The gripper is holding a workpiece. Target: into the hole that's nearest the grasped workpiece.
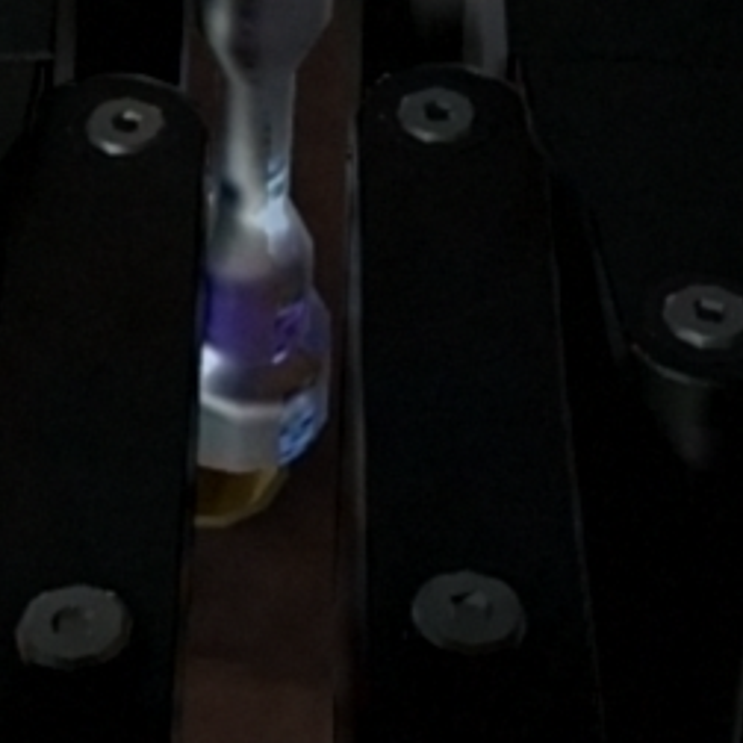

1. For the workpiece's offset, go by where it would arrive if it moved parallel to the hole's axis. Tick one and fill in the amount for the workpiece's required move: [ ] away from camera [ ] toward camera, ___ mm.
Toward camera, 0.8 mm

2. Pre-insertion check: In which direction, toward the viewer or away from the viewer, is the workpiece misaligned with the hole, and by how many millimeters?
Away from the viewer, 0.8 mm

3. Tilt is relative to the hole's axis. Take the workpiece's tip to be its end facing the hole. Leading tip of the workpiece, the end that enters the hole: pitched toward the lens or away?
Away

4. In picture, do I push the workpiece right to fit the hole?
No

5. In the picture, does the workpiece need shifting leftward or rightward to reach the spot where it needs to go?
It needs shifting leftward.

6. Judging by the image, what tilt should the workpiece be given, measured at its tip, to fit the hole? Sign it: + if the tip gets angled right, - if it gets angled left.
-11.7°
